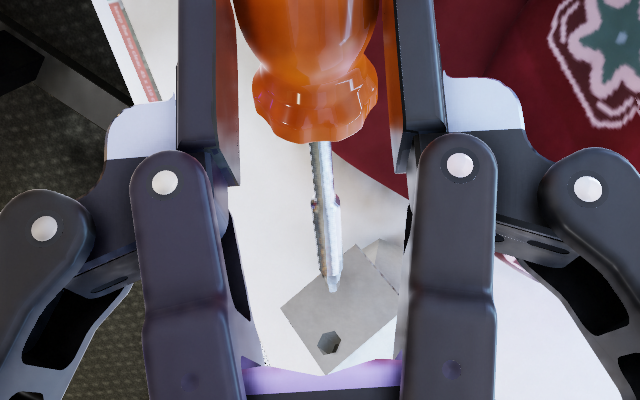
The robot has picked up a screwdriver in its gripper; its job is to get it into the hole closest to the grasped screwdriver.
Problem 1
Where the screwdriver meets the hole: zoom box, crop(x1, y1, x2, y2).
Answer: crop(280, 240, 410, 370)
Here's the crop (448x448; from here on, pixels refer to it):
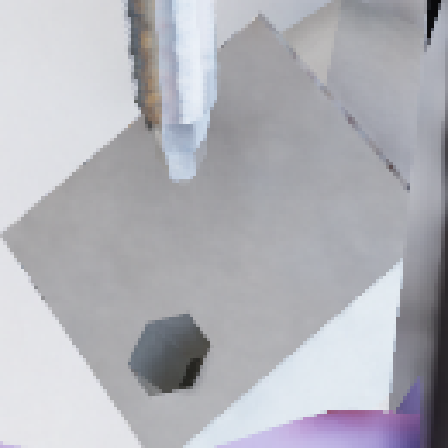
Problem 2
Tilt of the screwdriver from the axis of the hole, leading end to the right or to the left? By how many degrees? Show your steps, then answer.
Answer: Leading end at (183, 179)
30 mm back along its center line: (171, 47)
If it were straight, that would be at (67, 66)
The difference has a component of 97.8 px to the right
At about 9.37 px/mm, that's 97.8 / 9.37 = 10.4 mm
Its rear end leans asin(10.4 / 30) = 20° that way, so its leading end points to the left
So: 20° left
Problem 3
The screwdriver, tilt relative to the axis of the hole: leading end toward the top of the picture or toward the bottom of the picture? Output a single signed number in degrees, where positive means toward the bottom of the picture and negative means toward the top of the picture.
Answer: 2
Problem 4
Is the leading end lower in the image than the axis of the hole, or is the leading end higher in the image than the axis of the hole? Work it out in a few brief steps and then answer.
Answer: Leading end at (183, 179), hole at (169, 354)
Gap along the axis ≈ 17.0 mm
Pushed straight in, it lands at (239, 234)
Its miss has a component of 109.1 px toward the top of the picture
Scale that way ≈ 8.25 px/mm
Offset = 109.1 / 8.25 = 13.2 mm
So: higher
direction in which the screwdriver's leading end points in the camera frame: [0.06, 0.55, 0.83]
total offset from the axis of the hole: 16.0 mm
